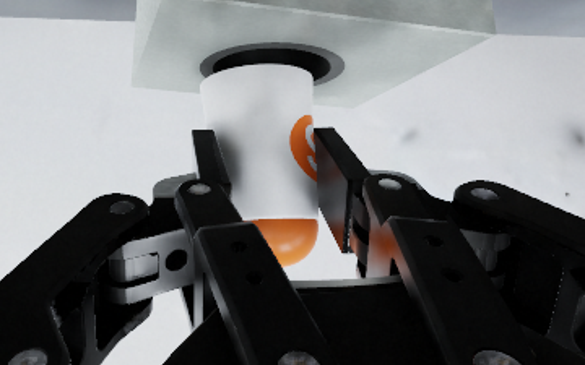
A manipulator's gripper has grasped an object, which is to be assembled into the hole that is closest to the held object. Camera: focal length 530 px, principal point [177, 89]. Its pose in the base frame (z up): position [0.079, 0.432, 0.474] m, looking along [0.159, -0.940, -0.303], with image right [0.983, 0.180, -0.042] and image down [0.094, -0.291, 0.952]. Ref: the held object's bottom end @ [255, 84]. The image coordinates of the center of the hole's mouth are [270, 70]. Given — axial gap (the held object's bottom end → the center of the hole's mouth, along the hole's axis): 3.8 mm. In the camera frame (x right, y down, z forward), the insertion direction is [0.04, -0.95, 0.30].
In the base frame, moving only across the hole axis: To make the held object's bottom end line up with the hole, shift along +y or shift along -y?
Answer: +y
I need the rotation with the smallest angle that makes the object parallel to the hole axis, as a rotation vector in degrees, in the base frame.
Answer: [2, -4, 0]
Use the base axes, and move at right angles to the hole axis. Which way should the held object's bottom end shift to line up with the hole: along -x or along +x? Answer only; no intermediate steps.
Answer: +x
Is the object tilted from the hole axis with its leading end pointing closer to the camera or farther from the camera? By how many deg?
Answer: Farther, 1°
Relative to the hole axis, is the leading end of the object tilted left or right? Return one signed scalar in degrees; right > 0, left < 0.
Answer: -4
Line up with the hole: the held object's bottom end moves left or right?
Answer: Right
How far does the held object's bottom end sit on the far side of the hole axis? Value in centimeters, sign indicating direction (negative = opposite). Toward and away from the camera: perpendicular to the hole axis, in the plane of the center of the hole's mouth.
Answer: +0.31
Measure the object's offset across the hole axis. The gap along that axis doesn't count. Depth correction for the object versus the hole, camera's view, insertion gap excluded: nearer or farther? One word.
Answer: nearer
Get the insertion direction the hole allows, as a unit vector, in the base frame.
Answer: [0.00, 0.00, -1.00]
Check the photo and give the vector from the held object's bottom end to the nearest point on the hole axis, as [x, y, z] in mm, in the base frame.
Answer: [3.6, 4.6, 0.0]
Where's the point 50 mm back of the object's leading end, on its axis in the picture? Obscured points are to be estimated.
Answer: [269, 242]
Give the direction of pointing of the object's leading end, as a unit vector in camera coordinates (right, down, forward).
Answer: [-0.03, -0.95, 0.32]
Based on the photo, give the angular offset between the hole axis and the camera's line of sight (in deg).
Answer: 70°
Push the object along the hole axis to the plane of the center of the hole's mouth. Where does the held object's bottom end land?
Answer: [255, 73]
